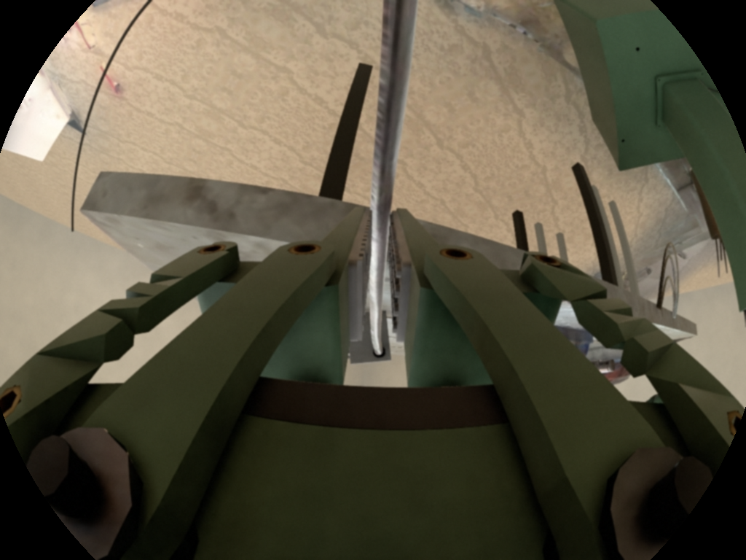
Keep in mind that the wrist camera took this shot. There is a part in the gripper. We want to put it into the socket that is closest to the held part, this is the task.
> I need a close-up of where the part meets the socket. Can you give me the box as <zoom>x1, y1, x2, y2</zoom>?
<zoom>330, 310, 430, 410</zoom>
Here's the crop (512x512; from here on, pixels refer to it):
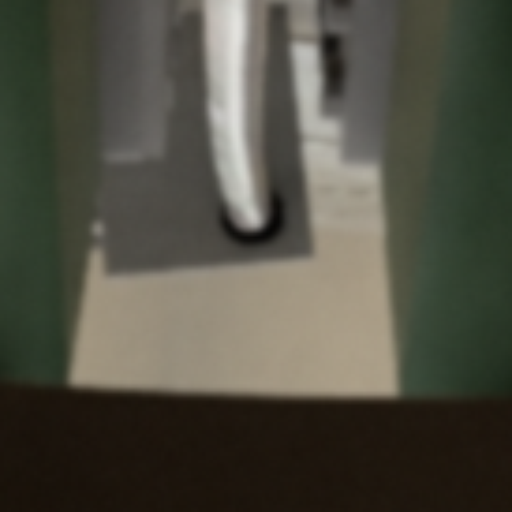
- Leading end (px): [250, 210]
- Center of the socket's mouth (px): [252, 214]
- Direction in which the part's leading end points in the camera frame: [0.01, 0.50, 0.86]
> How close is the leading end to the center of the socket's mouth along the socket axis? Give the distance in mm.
Can't tell exactly from nearly end-on: about 0 to 13 mm. A side view would help.
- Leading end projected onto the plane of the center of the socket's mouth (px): [250, 210]
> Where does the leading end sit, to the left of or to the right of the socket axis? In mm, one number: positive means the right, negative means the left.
-0.6
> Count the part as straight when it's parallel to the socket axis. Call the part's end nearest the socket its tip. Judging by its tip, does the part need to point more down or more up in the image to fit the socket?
up
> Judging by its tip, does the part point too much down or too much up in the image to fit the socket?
down
